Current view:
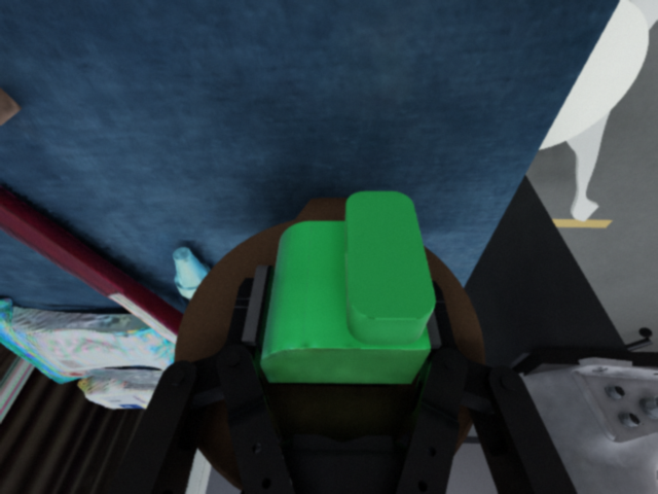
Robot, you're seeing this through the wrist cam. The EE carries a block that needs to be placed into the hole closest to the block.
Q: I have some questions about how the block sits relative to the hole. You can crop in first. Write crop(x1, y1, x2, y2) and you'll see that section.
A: crop(200, 164, 530, 494)
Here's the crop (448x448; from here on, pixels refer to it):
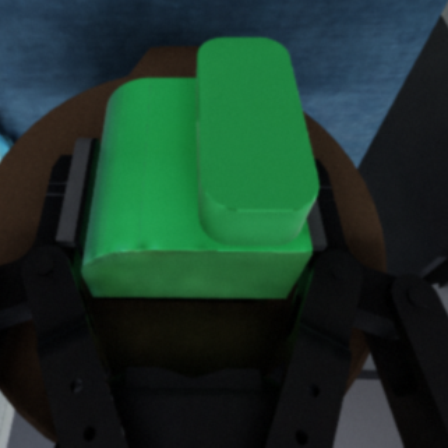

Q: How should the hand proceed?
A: Shift the block 5.4 mm to the left. Then push it straight in.
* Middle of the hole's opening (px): [173, 212]
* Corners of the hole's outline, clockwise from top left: [101, 142], [251, 144], [268, 303], [74, 298]
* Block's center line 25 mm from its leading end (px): [189, 173]
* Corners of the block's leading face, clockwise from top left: [113, 141], [263, 141], [286, 299], [92, 297]
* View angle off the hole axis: 27°
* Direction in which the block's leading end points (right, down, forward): [0.02, 0.65, 0.76]
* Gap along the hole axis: 2.1 mm
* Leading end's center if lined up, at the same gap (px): [173, 209]
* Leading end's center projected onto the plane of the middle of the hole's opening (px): [188, 212]
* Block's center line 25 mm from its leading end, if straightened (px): [188, 173]
